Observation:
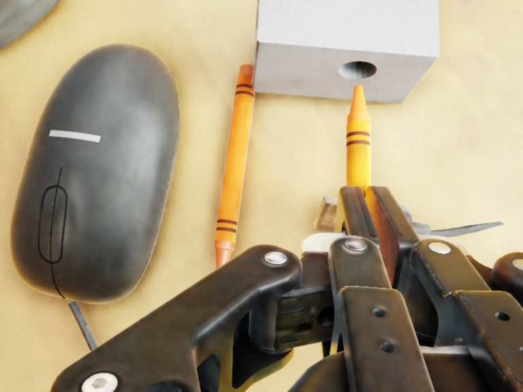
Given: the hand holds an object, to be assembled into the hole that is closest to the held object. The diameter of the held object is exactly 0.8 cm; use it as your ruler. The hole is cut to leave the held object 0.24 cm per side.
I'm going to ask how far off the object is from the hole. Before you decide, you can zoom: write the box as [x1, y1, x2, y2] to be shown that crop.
[320, 10, 450, 140]
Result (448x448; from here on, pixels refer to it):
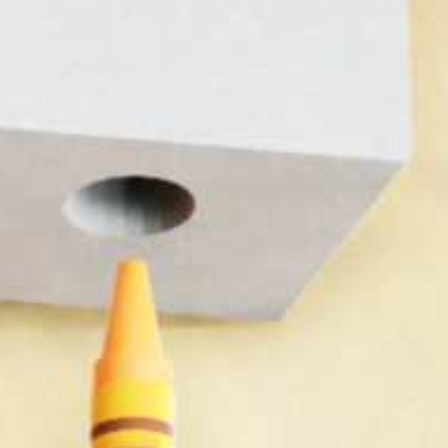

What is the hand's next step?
It's lined up and straight, so guide it straight in.
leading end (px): (131, 262)
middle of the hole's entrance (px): (129, 207)
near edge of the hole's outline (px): (129, 175)
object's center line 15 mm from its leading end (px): (132, 405)
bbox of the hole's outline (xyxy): [63, 175, 195, 237]
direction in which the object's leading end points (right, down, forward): [0.04, -0.97, 0.23]

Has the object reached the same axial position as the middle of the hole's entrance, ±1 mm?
no
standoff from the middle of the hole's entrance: 5 mm
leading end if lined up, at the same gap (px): (128, 255)
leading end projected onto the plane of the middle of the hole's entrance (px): (132, 215)
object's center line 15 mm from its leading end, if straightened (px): (130, 404)
